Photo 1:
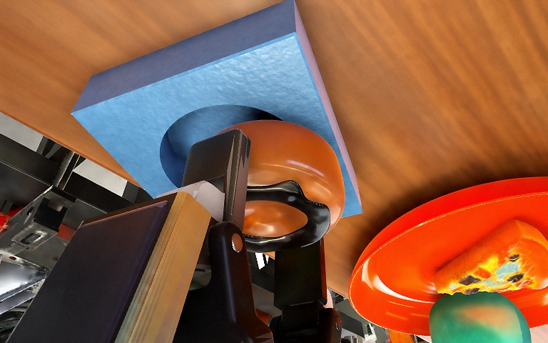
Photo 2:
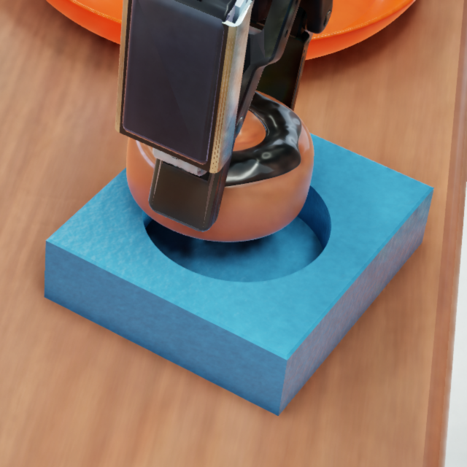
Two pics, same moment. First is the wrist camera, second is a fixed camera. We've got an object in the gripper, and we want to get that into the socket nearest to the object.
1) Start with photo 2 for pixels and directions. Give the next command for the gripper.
Tilt the object's back end 3.1° closer to the camera, pivoting on its leading end. Shift the object 7.9 mm right and 10.9 mm closer to the camera. Then push it straight in.
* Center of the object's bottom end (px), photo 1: (266, 169)
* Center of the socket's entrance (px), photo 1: (234, 164)
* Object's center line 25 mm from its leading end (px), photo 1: (267, 220)
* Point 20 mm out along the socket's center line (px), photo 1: (230, 201)
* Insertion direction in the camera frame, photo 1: [0.00, -0.73, 0.68]
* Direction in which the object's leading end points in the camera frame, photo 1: [-0.02, -0.77, 0.64]
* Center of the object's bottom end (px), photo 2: (216, 188)
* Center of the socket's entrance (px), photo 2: (237, 217)
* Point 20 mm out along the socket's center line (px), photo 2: (242, 169)
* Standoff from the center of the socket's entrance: 1.7 mm
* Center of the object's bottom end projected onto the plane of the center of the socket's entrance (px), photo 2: (215, 192)
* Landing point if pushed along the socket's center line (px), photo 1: (266, 166)
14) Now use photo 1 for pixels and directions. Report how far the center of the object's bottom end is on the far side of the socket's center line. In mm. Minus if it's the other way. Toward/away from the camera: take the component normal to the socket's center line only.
0.3
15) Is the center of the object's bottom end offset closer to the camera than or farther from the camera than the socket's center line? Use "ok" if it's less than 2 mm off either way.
ok
